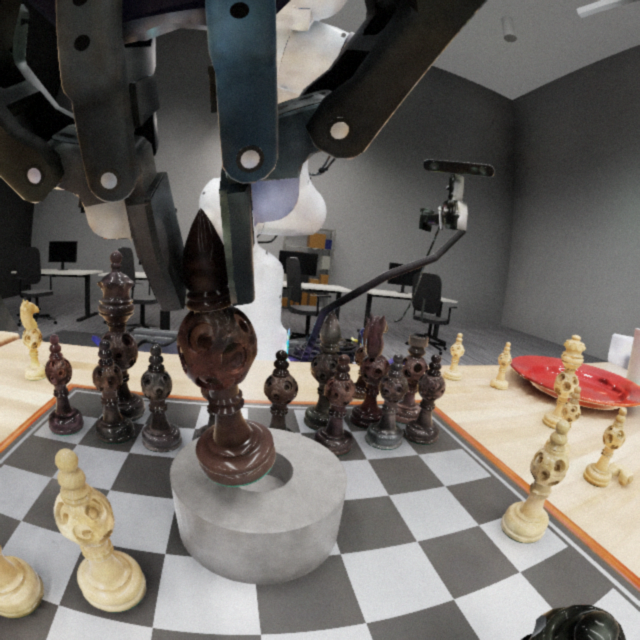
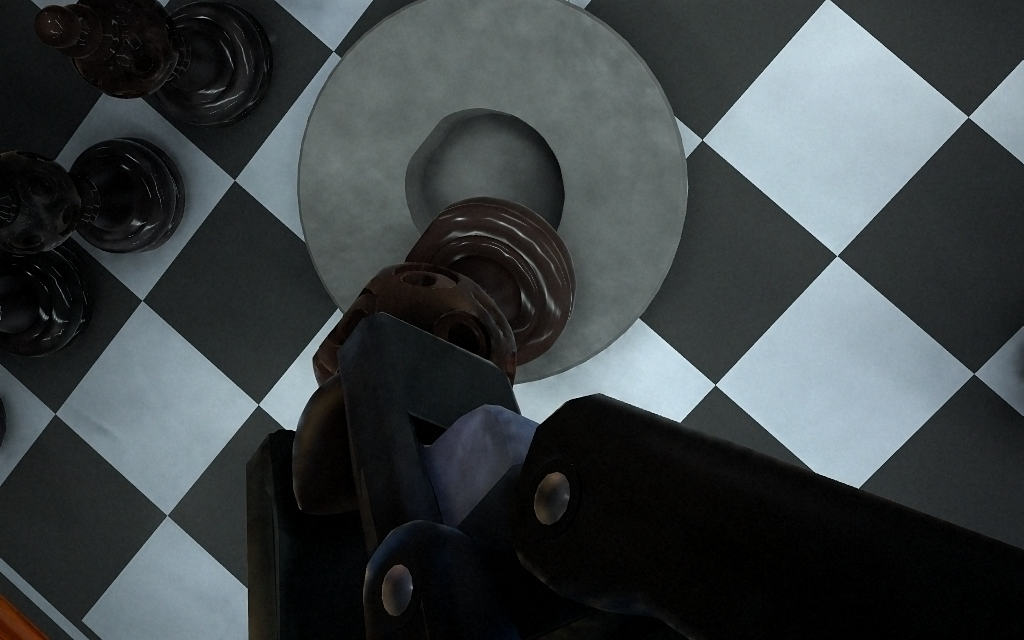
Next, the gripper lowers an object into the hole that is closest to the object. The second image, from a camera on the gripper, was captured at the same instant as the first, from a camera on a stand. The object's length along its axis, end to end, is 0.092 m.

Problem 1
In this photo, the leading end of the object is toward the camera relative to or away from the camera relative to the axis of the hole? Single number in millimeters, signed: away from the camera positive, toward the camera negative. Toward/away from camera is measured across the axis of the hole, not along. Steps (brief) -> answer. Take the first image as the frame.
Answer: Leading end at (237, 459), hole at (258, 468)
Gap along the axis ≈ 14.4 mm
Pushed straight in, it lands at (238, 487)
Its miss has a component of 20.0 px toward the camera
Scale that way ≈ 1.4 px/mm
Offset = 20.0 / 1.4 = 14.3 mm
=> -14.3
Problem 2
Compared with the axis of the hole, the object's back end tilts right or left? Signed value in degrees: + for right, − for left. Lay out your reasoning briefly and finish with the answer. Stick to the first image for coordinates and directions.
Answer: Leading end at (237, 459)
50 mm back along its center line: (215, 339)
If it were straight, that would be at (240, 334)
The difference has a component of 23.7 px left
At about 3.01 px/mm, that's 23.7 / 3.01 = 7.9 mm
Its back end leans asin(7.9 / 50) = 9° that way, so its leading end points right
=> -9
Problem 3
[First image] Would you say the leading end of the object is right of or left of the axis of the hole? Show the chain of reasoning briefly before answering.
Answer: Leading end at (237, 459), hole at (258, 468)
Gap along the axis ≈ 14.4 mm
Pushed straight in, it lands at (238, 487)
Its miss has a component of 20.4 px left
Scale that way ≈ 2.34 px/mm
Offset = 20.4 / 2.34 = 8.7 mm
=> Left
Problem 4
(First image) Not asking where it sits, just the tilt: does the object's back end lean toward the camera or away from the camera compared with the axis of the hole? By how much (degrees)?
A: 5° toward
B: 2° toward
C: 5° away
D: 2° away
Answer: A
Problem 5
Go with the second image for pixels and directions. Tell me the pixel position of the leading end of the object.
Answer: (496, 277)
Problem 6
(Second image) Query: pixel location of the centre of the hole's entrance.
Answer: (485, 190)
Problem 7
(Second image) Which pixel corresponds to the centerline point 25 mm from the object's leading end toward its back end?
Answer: (462, 318)
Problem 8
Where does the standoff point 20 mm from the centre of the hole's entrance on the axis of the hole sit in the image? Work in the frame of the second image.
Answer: (463, 191)
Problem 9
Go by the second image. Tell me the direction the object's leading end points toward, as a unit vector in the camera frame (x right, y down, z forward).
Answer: [0.20, -0.30, 0.93]
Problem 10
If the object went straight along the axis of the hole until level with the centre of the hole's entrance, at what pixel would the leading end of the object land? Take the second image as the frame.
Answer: (509, 271)
